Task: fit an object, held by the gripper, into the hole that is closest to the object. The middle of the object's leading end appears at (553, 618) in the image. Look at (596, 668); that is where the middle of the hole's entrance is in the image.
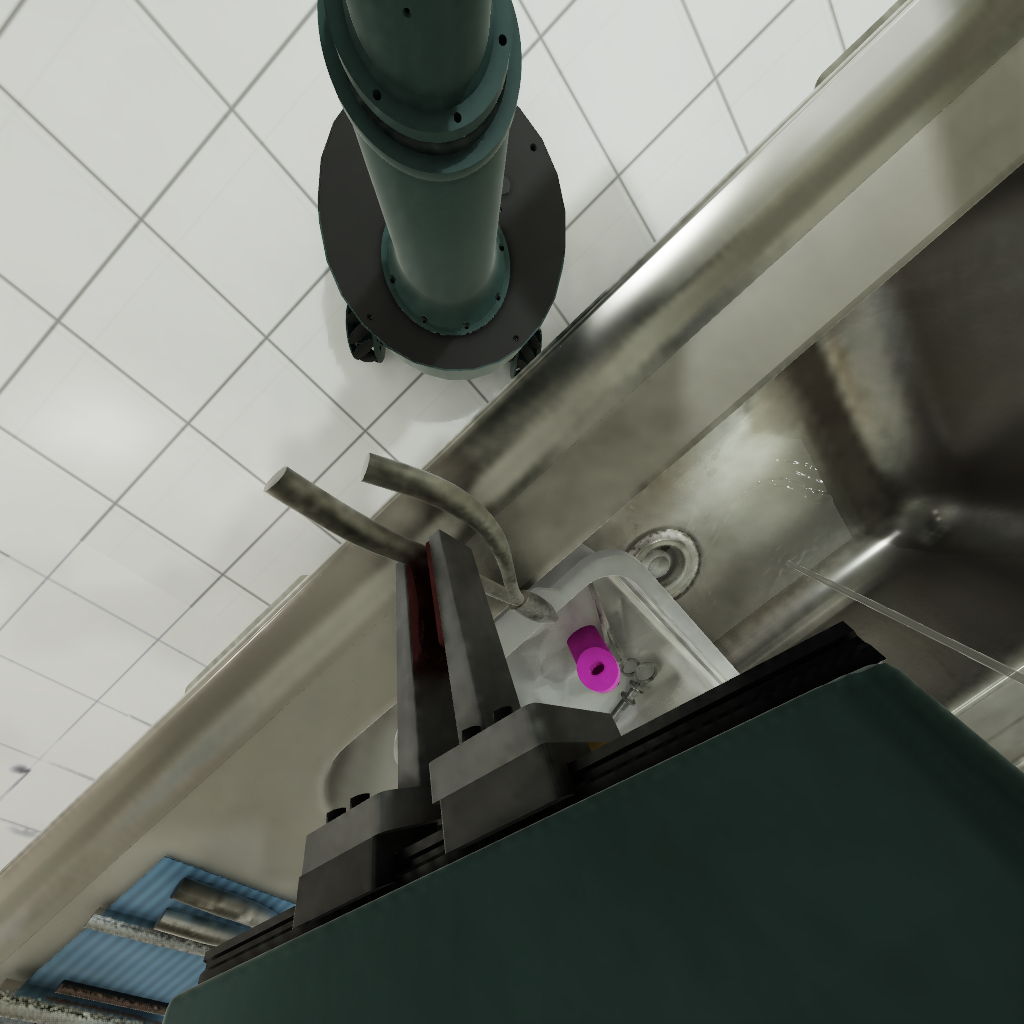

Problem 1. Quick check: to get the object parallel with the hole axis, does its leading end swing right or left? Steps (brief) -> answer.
Leading end at (553, 618)
50 mm back along its center line: (499, 589)
If it were straight, that would be at (522, 588)
The difference has a component of 24.8 px left
At about 2.11 px/mm, that's 24.8 / 2.11 = 11.8 mm
Its tail end leans asin(11.8 / 50) = 14° that way, so its leading end points right
Answer: left

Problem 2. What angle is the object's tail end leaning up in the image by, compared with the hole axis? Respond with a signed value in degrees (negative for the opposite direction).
2

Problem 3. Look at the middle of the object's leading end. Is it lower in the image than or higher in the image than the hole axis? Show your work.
Leading end at (553, 618), hole at (596, 668)
Gap along the axis ≈ 141.8 mm
Pushed straight in, it lands at (596, 660)
Its miss has a component of 7.4 px up in the image
Scale that way ≈ 1.24 px/mm
Offset = 7.4 / 1.24 = 6.0 mm
Answer: higher
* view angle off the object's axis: 33°
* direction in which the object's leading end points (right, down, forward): [0.58, 0.49, 0.65]
